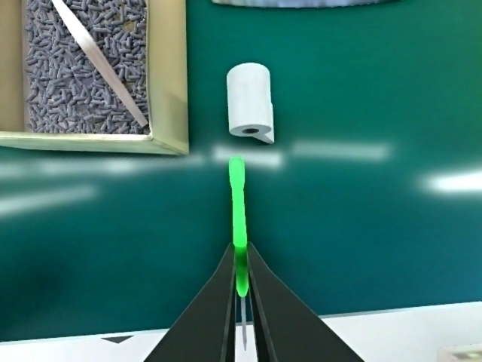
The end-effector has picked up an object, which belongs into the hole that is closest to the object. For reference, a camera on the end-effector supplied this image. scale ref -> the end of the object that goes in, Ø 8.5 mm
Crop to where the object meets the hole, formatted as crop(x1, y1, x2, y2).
crop(180, 120, 300, 240)
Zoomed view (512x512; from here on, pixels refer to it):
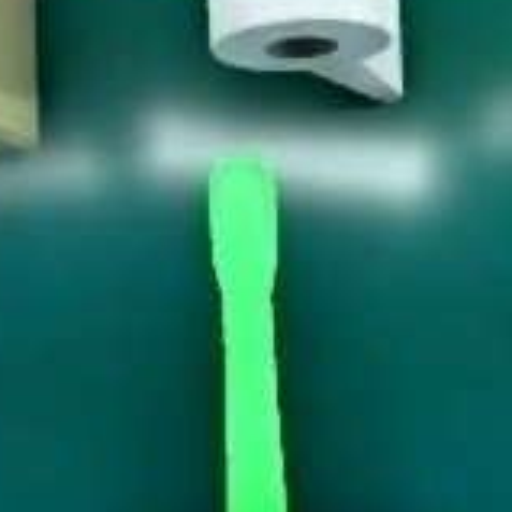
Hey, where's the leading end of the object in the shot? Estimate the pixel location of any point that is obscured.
(240, 158)
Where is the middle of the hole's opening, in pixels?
(301, 48)
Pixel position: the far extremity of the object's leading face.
(241, 158)
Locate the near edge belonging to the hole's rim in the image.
(302, 37)
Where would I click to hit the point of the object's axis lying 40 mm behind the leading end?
(253, 445)
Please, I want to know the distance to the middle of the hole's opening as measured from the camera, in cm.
9.1 cm
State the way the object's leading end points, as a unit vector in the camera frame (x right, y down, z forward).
[-0.04, -0.99, -0.16]
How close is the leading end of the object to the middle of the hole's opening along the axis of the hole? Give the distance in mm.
13 mm
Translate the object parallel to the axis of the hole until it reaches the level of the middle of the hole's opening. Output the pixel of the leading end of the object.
(236, 62)
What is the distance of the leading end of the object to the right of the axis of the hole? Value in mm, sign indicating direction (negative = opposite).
-8
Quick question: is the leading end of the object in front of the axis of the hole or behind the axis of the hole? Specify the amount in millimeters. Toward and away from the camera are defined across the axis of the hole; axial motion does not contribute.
Behind, 5 mm
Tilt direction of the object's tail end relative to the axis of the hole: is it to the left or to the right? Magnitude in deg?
0°
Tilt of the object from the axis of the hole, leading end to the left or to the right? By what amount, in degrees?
0°
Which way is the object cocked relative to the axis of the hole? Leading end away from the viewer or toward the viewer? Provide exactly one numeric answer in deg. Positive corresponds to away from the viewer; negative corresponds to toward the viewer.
-8
